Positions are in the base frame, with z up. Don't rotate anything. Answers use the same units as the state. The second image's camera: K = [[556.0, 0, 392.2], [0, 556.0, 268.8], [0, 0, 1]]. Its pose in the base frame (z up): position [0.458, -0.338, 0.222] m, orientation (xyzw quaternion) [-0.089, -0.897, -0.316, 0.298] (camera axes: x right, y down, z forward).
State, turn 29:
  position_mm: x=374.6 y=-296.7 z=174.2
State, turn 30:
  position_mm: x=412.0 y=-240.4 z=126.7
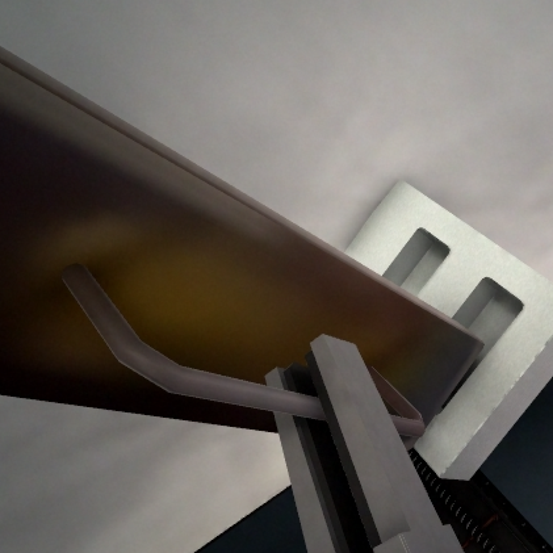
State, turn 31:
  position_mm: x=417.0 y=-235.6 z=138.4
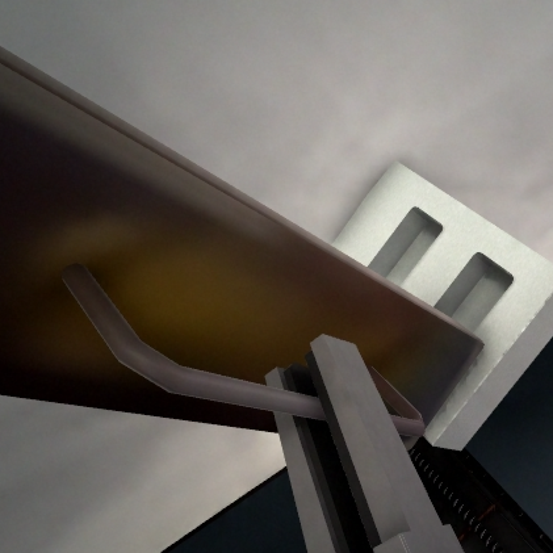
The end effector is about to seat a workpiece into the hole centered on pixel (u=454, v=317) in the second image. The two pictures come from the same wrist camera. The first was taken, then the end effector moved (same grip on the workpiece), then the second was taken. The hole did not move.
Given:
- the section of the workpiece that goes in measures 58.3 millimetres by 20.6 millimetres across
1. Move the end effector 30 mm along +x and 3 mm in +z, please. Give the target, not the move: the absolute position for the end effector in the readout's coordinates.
x=447.0 y=-235.6 z=141.4
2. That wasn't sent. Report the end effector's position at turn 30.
x=412.0 y=-240.4 z=126.7
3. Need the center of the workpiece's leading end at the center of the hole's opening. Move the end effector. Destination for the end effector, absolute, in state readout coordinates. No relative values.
x=394.4 y=-253.5 z=124.1
